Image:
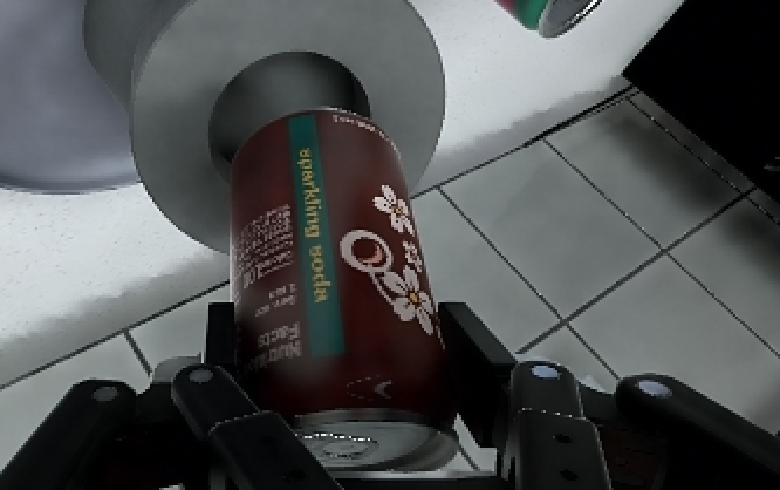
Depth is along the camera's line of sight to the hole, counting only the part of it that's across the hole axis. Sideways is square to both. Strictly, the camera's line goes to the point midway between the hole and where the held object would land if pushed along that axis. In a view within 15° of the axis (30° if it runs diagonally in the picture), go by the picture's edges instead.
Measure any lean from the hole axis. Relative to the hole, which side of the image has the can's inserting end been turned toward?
Right
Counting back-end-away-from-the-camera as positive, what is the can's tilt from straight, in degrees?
13 degrees
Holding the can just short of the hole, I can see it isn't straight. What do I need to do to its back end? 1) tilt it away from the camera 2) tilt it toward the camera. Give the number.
2
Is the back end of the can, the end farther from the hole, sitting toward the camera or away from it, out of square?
Away from it
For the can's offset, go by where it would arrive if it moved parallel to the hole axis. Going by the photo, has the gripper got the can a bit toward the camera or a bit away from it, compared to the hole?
A bit away from the camera, 5.1 mm.
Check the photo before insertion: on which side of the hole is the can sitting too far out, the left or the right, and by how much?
The right, 3.6 mm
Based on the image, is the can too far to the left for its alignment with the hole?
No
